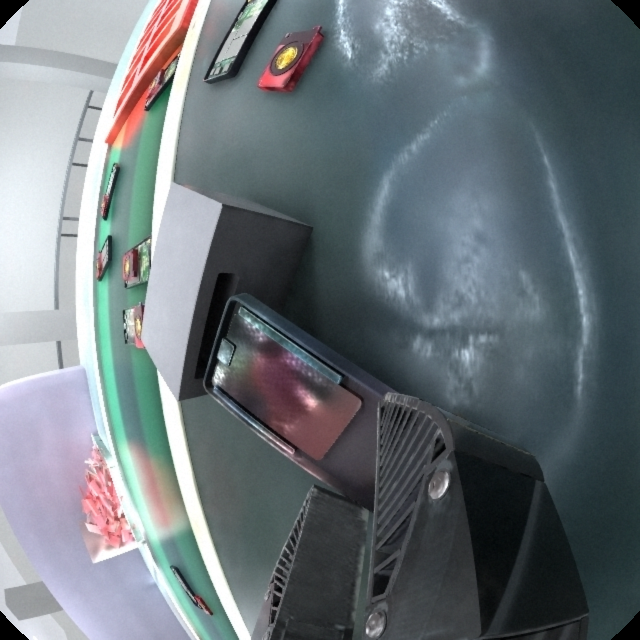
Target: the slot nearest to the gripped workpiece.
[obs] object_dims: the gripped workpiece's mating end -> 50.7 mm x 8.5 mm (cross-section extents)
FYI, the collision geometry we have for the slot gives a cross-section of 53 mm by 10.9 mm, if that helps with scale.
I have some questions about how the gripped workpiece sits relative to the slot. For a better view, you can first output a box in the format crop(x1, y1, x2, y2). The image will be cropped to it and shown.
crop(40, 210, 380, 550)
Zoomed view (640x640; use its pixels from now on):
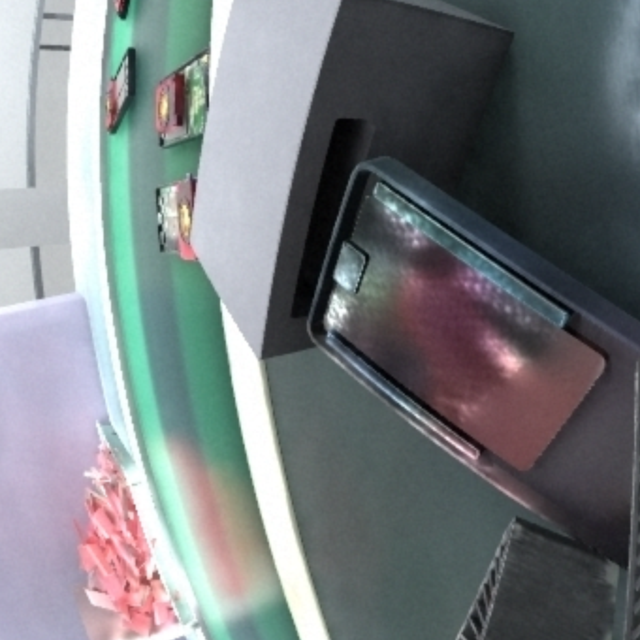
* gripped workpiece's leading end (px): (337, 248)
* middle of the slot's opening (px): (328, 226)
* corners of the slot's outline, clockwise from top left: (336, 117), (377, 120), (325, 312), (289, 319)
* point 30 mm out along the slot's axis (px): (403, 304)
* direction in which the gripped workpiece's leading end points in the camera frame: [-0.81, -0.53, 0.24]
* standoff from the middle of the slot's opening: 6.8 mm
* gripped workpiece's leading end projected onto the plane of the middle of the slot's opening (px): (323, 232)
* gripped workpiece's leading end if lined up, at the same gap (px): (343, 242)
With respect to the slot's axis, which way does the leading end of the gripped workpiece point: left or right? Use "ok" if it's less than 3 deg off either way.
left
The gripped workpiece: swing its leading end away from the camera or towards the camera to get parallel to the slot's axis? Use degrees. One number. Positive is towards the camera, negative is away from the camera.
-15.5
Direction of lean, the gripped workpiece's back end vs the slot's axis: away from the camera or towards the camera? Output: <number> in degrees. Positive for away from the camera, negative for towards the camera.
15.5
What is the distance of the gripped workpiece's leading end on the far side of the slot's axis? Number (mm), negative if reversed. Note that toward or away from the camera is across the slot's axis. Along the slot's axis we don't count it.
0.2
